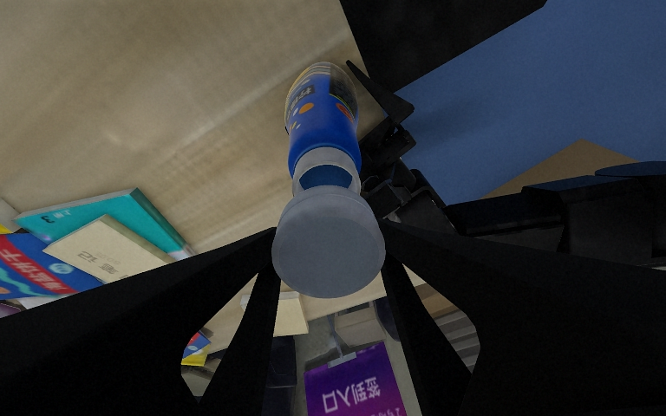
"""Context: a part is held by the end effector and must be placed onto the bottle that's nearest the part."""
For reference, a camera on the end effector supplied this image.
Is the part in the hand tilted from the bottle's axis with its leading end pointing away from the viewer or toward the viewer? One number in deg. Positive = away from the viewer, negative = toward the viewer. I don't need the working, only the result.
11

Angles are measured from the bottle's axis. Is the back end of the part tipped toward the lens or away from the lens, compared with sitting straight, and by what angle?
Toward the lens, 11°

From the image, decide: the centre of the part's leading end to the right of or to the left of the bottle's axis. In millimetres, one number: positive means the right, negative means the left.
-1

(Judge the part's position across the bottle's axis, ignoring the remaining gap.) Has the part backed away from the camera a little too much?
Yes

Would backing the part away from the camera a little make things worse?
Yes

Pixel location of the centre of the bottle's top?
(326, 191)

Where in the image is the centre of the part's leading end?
(327, 229)

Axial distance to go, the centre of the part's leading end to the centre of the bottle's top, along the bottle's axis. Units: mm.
24 mm

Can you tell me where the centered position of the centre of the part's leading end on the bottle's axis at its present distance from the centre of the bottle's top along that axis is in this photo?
(328, 223)

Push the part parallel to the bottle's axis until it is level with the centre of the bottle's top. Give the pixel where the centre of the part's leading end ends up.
(325, 196)
